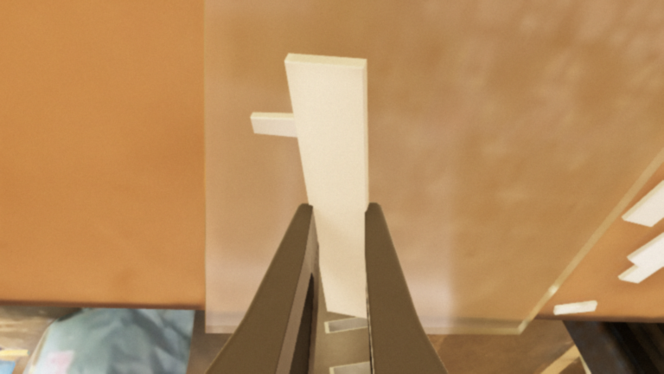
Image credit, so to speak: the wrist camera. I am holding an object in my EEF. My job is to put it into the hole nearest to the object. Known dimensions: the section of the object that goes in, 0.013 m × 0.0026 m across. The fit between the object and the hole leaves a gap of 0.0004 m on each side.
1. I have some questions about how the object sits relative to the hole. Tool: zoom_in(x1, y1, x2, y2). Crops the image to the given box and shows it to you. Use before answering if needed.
zoom_in(260, 214, 420, 374)
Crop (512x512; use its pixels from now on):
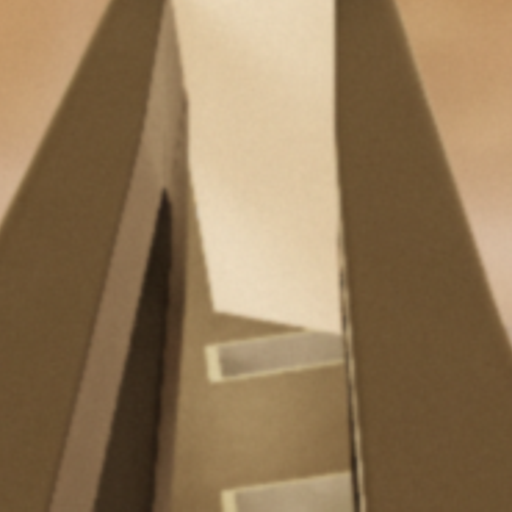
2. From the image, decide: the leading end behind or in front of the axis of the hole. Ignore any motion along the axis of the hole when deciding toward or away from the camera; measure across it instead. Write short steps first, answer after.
Leading end at (282, 311), hole at (290, 351)
Gap along the axis ≈ 2.5 mm
Pushed straight in, it lands at (283, 326)
Its miss has a component of 25.9 px away from the viewer
Scale that way ≈ 9.36 px/mm
Offset = 25.9 / 9.36 = 2.8 mm
Answer: Behind
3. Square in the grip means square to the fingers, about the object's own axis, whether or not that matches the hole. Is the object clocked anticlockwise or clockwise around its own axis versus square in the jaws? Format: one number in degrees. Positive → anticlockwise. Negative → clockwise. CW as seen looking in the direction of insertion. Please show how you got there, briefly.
Across its leading end, its midline runs from (216, 299) to (349, 324)
Square in the fingers, that would run from (214, 311) to (350, 312)
So it's rolled about 11° clockwise
Answer: -11
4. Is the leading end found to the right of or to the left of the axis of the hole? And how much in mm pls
Left, 0.4 mm
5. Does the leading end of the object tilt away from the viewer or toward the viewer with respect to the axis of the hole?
Away
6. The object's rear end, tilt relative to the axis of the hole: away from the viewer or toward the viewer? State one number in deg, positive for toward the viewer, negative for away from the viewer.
6
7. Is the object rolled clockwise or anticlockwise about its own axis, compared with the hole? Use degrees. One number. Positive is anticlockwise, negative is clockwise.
-21
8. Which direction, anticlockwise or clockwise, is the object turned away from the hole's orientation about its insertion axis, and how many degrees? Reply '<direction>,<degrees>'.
clockwise,21
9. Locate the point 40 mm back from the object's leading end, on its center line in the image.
(253, 56)
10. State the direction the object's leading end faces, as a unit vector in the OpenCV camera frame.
[0.08, 0.68, 0.73]
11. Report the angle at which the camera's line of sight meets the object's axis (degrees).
27°
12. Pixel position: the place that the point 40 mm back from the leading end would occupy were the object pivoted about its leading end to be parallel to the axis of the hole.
(248, 16)
